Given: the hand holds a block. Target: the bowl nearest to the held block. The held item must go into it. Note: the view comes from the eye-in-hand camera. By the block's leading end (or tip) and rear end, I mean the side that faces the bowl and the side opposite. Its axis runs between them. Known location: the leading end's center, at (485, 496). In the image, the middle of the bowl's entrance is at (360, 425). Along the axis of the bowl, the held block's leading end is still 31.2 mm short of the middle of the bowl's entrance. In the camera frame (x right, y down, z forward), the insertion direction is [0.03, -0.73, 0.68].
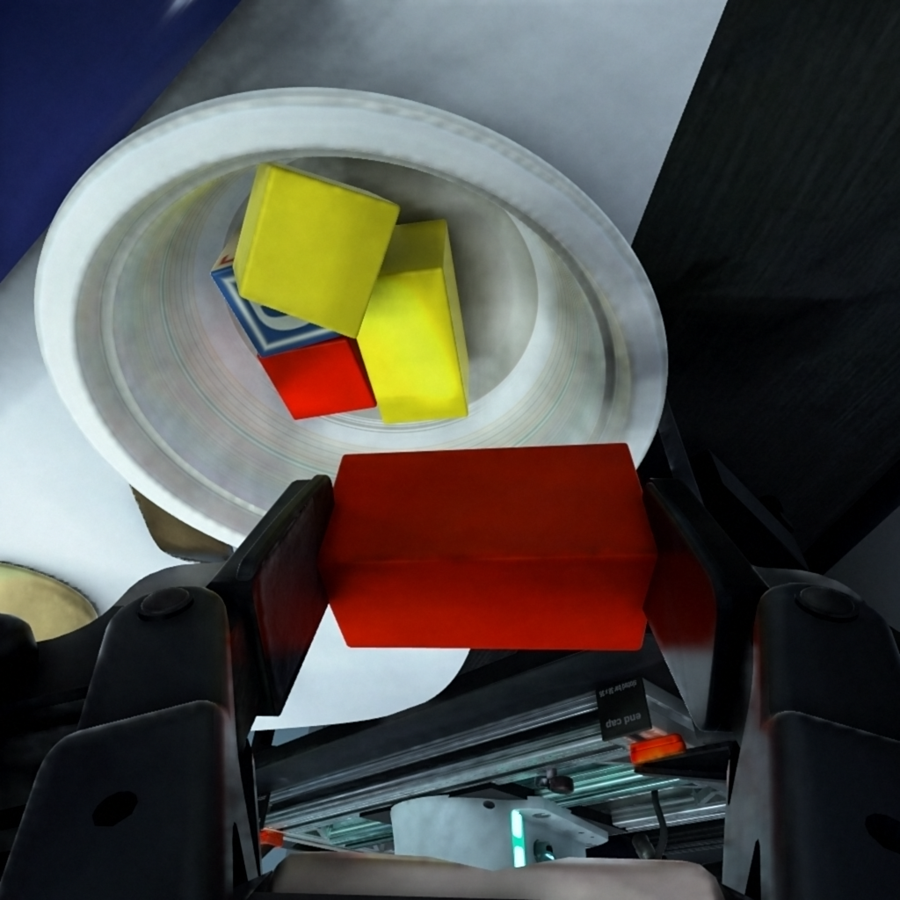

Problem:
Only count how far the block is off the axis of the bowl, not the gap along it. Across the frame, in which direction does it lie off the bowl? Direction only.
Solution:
right
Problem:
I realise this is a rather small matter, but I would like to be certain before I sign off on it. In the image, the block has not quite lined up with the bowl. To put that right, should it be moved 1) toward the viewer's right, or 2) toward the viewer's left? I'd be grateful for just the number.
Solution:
2
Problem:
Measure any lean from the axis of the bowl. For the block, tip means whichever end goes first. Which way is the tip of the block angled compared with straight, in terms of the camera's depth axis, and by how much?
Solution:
Away from the camera, 7°
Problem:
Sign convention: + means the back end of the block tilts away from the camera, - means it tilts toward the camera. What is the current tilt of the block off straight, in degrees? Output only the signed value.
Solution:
-7
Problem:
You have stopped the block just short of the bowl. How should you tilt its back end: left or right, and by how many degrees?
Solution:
Right, 2°
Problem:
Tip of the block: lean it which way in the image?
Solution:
Left
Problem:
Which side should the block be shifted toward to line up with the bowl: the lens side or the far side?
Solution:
the far side
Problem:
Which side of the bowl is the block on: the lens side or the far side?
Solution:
the lens side
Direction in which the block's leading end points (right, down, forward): [0.05, -0.64, 0.76]
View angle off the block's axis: 44°
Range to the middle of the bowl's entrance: 15.9 cm
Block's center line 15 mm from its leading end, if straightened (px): (486, 555)
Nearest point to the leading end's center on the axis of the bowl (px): (342, 520)
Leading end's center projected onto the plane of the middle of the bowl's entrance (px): (483, 400)
